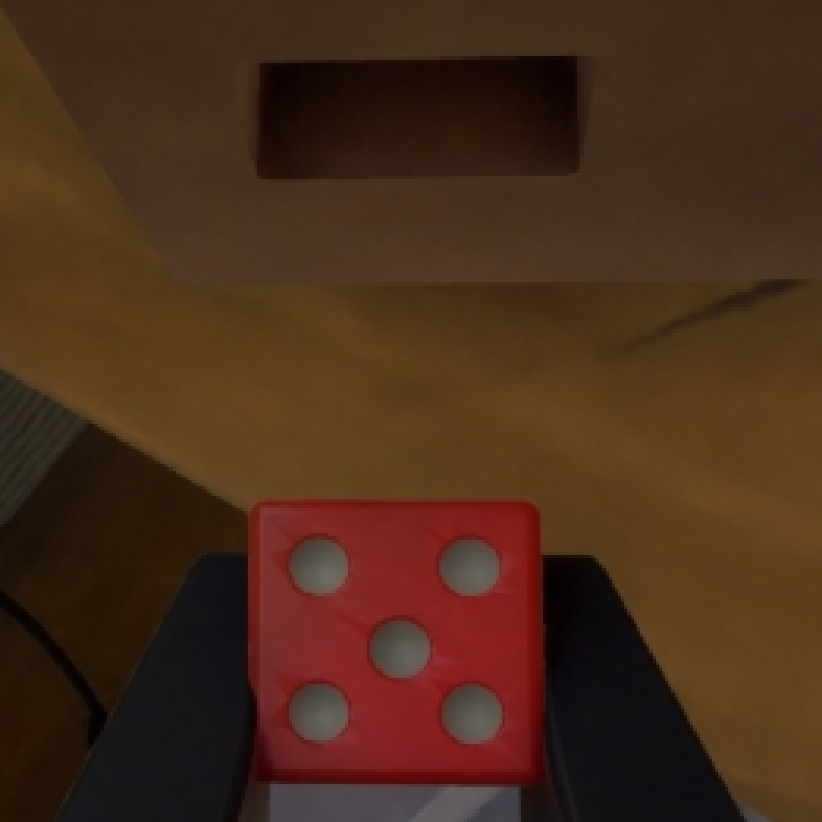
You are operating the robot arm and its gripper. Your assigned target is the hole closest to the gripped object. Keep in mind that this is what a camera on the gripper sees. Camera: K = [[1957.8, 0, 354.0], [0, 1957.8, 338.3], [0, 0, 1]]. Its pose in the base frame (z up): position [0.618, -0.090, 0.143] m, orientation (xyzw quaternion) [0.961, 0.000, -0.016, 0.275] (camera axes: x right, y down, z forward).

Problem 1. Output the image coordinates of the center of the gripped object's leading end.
(396, 515)

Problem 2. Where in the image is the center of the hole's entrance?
(413, 123)

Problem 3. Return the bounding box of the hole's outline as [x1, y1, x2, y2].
[212, 55, 597, 179]

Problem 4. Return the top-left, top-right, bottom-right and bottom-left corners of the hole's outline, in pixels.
(212, 63), (597, 55), (587, 175), (260, 179)

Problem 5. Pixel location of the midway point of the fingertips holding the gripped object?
(372, 604)

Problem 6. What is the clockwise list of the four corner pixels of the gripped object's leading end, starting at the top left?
(240, 497), (539, 498), (534, 531), (271, 530)

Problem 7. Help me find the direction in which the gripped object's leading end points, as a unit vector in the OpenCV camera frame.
[0.01, -0.98, 0.22]

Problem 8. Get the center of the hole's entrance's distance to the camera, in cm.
10.5 cm

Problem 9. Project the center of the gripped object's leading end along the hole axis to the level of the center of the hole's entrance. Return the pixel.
(399, 186)

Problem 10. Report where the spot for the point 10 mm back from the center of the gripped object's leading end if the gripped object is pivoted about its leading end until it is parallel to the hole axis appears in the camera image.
(394, 696)

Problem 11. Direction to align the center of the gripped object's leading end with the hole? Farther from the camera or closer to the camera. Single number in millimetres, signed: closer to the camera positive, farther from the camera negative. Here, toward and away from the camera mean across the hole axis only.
10.5

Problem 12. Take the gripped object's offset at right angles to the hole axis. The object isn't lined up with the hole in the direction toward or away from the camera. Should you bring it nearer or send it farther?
Nearer

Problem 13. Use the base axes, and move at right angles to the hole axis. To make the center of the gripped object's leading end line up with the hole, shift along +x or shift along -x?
+x

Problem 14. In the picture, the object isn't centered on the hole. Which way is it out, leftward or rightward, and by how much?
Leftward, 0.8 mm

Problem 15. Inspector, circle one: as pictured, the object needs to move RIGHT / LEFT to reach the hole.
Right

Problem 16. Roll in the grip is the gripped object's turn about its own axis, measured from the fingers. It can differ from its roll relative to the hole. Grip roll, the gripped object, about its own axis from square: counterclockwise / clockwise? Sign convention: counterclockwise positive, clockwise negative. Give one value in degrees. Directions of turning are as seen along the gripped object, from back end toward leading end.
4.0

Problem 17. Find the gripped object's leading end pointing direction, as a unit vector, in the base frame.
[0.00, 0.71, -0.70]

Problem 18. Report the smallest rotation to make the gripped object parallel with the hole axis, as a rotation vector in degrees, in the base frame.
[-2, 0, 0]

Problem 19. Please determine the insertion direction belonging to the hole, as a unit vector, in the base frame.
[0.00, 0.69, -0.72]

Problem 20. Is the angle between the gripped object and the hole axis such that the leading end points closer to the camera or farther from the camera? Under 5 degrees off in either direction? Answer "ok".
ok
